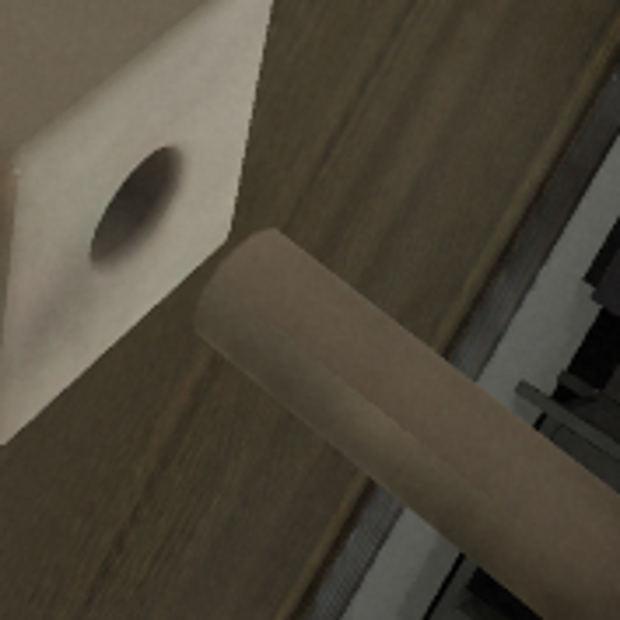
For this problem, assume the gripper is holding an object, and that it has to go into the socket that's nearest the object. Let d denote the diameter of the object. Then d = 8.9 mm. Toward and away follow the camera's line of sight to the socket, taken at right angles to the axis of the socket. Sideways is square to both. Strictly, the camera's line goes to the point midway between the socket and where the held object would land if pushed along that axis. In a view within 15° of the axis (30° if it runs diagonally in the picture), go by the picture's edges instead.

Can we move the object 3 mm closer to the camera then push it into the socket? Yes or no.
No. That move goes the wrong way. Tilt the object's tail end 4.5° up in the image and 2.3° farther from the camera, pivoting on its leading end. Move the object 3 mm farther from the camera. Then push it straight in.
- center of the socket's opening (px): (141,211)
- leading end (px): (234,279)
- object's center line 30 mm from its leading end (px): (593,565)
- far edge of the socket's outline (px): (162,226)
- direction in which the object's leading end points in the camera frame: [-0.73, -0.52, 0.44]
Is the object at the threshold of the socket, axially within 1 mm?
no
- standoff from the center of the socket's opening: 10 mm
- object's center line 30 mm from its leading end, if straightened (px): (616,535)
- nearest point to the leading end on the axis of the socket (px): (249,284)
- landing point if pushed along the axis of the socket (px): (123,205)
